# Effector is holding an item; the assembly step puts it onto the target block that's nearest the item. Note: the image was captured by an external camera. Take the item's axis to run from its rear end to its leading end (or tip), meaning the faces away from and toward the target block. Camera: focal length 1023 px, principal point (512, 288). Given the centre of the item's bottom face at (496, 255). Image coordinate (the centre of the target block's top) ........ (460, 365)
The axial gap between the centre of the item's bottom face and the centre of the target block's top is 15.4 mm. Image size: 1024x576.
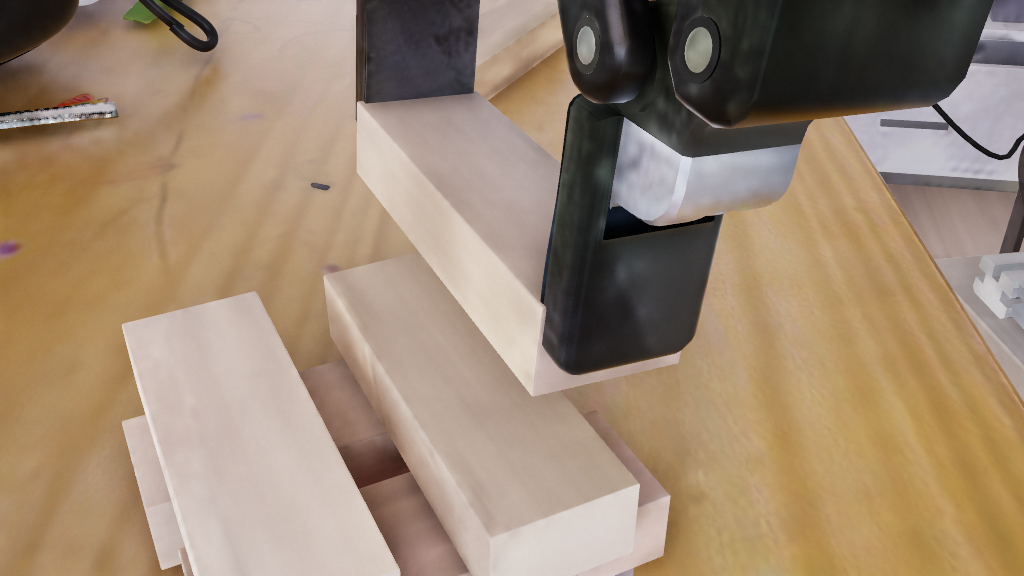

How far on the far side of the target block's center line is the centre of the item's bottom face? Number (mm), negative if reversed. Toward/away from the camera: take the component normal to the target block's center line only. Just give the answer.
+10
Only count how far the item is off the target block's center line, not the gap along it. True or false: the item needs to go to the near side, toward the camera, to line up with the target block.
True
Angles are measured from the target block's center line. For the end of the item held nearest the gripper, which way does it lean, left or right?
right
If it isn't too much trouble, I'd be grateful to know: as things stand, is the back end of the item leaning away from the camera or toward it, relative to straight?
Away
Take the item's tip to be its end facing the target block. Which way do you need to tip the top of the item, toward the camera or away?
toward
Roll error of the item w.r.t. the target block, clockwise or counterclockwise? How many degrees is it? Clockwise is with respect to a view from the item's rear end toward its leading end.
Clockwise, 1°
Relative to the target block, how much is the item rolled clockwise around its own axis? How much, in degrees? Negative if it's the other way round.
+1
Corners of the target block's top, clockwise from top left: (320, 274), (441, 244), (643, 484), (488, 541)
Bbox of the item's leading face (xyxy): [356, 158, 679, 398]
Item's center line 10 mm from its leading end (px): (500, 202)
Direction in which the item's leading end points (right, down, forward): [-0.08, 0.85, 0.52]
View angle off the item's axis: 61°
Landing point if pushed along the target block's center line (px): (496, 328)
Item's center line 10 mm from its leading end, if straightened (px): (495, 203)
